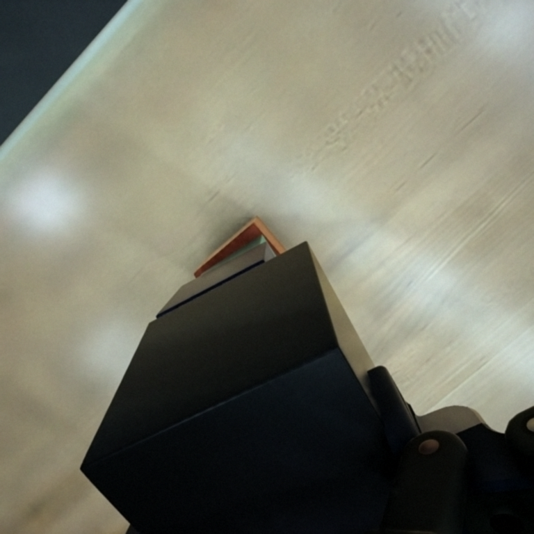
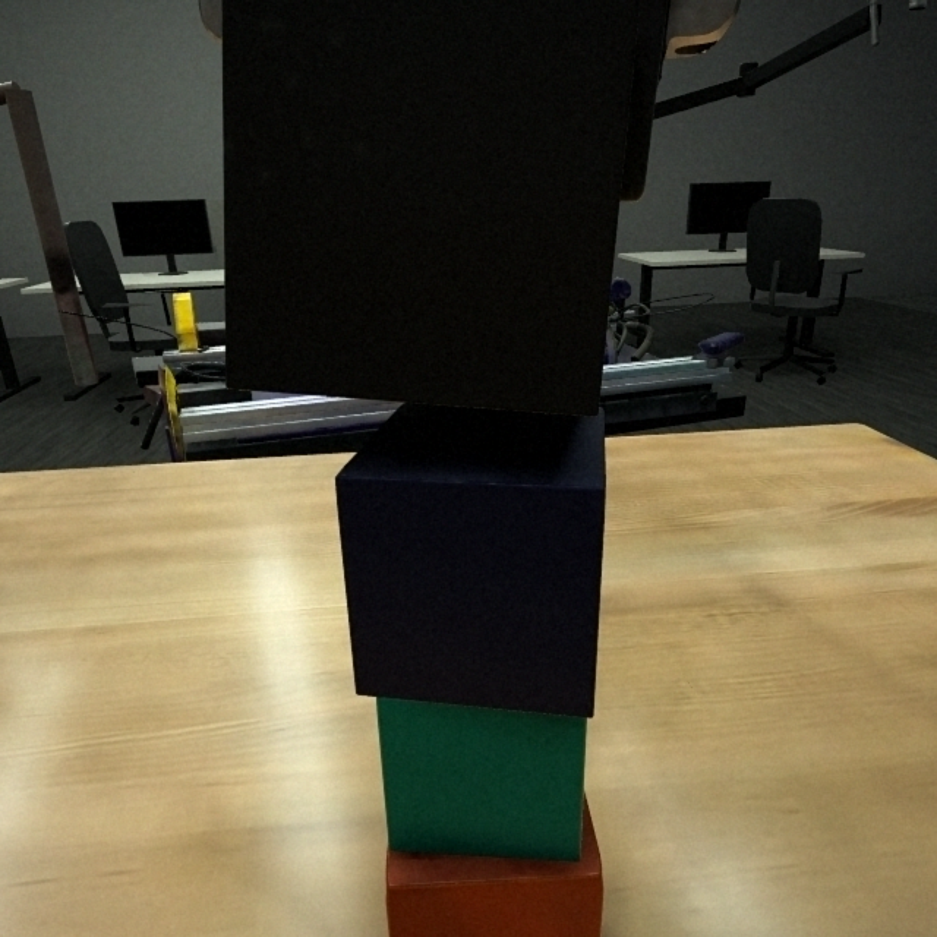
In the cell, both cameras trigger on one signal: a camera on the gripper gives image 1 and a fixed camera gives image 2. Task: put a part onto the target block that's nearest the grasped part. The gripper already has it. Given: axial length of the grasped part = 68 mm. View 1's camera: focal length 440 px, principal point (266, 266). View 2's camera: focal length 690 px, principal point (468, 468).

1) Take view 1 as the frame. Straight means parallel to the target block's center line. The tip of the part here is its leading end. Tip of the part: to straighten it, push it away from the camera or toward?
Away
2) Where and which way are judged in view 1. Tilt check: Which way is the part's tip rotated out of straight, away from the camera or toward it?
The tip is rotated 10° toward the camera.
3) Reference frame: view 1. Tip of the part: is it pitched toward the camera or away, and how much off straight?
Toward, 10°
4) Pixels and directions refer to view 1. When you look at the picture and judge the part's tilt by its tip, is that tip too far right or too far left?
The tip is too far left.
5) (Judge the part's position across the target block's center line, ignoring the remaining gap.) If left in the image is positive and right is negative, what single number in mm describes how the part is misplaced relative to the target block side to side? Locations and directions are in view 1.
-12.2 mm
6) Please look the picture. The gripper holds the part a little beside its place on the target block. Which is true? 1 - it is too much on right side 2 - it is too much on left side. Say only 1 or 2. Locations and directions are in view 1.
1
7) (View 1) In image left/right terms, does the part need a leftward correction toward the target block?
Yes
